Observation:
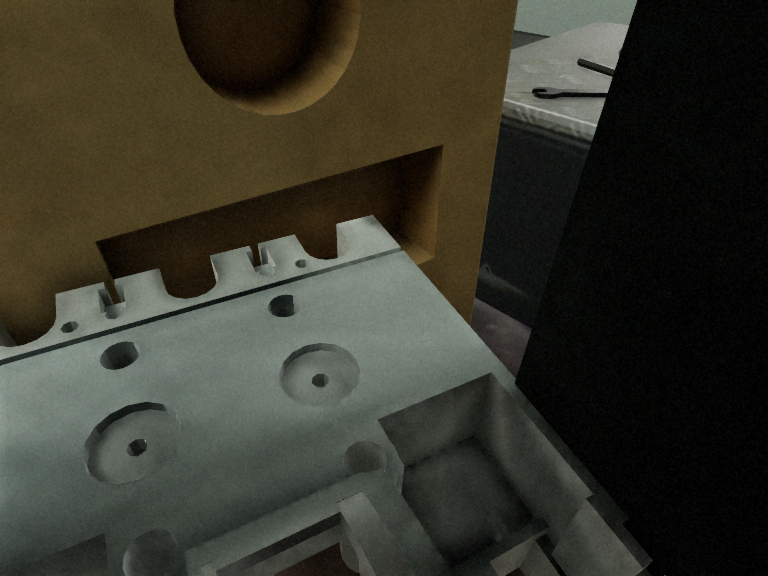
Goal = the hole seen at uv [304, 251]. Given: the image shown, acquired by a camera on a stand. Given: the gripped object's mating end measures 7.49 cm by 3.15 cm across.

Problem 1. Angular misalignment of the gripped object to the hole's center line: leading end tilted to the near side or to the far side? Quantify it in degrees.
1° to the near side

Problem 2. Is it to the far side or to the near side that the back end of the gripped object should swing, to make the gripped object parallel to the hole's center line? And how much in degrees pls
1° to the near side

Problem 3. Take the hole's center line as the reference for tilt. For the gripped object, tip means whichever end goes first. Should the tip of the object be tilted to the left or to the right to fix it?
The tip should be tilted to the left.

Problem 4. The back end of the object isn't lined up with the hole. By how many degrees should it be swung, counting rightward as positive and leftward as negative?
+7°

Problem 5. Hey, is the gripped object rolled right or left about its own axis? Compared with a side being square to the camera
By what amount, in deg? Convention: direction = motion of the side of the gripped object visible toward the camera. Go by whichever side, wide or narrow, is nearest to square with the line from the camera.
1° right
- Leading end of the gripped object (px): x=202, y=322
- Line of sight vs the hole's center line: 40°
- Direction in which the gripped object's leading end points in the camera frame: [-0.45, -0.60, 0.66]
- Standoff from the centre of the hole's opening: 6 mm
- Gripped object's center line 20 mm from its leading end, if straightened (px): x=238, y=387
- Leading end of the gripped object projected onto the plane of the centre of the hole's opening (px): x=193, y=306
